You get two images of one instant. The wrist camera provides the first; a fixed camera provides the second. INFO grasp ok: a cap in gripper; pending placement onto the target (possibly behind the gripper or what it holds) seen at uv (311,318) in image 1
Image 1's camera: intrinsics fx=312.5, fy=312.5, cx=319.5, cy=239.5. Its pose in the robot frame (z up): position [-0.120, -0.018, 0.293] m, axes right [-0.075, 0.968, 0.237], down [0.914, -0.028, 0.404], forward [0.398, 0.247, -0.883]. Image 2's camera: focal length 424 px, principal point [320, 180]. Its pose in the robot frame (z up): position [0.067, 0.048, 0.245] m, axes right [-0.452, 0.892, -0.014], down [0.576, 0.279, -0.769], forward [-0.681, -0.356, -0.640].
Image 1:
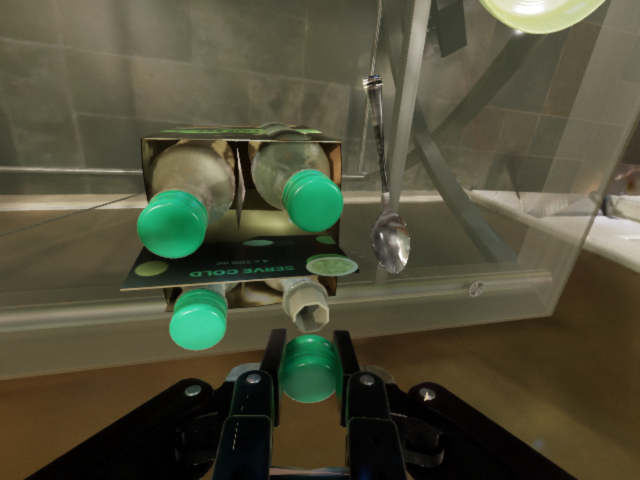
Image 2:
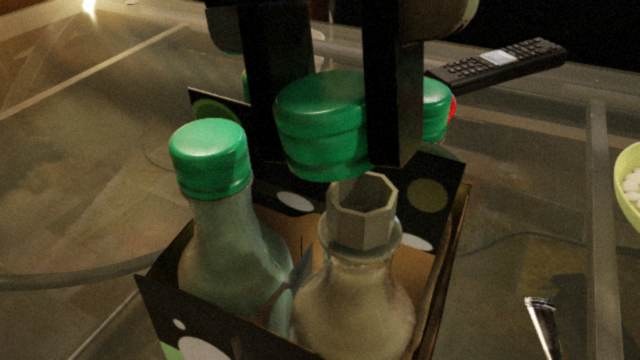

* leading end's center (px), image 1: [309, 354]
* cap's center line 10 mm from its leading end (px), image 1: [309, 371]
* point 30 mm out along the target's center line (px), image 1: [326, 361]
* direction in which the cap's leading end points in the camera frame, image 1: [-0.03, -0.42, 0.91]
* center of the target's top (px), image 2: [361, 191]
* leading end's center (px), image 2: [337, 153]
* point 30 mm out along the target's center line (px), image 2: [367, 96]
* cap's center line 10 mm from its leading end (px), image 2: [329, 117]
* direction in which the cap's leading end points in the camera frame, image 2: [0.21, 0.80, 0.56]
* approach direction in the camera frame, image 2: [0.01, 0.77, 0.64]
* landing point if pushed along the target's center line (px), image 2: [336, 203]
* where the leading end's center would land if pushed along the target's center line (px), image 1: [302, 330]

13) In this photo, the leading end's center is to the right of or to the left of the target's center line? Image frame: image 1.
left

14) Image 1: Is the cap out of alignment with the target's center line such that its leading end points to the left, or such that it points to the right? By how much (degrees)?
11.9° right

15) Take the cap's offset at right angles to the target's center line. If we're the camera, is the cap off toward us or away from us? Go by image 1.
away from us

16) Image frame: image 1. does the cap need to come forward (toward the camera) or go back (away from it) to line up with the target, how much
forward, 6 mm
